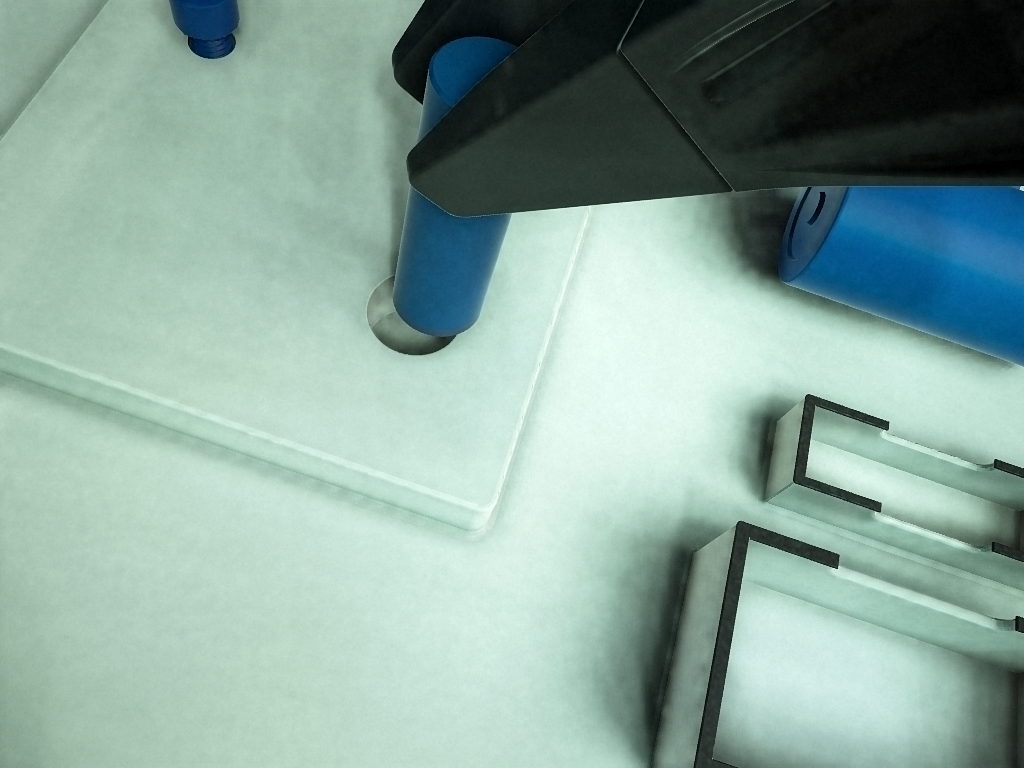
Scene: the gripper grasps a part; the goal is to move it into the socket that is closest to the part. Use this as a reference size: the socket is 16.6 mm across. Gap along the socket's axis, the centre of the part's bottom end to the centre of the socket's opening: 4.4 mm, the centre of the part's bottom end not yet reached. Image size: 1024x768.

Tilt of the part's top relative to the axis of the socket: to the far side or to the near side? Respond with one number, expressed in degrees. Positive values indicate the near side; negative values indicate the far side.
-5
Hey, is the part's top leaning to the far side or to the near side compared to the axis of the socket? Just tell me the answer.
Far side
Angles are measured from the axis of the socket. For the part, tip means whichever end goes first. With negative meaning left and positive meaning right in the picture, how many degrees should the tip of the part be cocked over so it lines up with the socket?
2°
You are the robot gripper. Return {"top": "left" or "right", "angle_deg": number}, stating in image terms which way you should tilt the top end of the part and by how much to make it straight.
{"top": "left", "angle_deg": 2}
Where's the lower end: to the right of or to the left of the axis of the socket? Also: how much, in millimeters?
Right, 3.6 mm
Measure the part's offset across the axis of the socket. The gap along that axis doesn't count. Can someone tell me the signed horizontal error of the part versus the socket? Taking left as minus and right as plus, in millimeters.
+3.6 mm
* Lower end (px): [437, 300]
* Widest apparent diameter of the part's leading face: 90 px
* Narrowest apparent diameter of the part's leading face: 72 px
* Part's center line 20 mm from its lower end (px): [455, 225]
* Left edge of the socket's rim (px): [367, 305]
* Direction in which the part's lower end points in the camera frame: [-0.21, 0.50, 0.84]
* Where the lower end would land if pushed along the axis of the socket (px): [435, 312]
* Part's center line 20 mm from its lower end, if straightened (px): [448, 234]
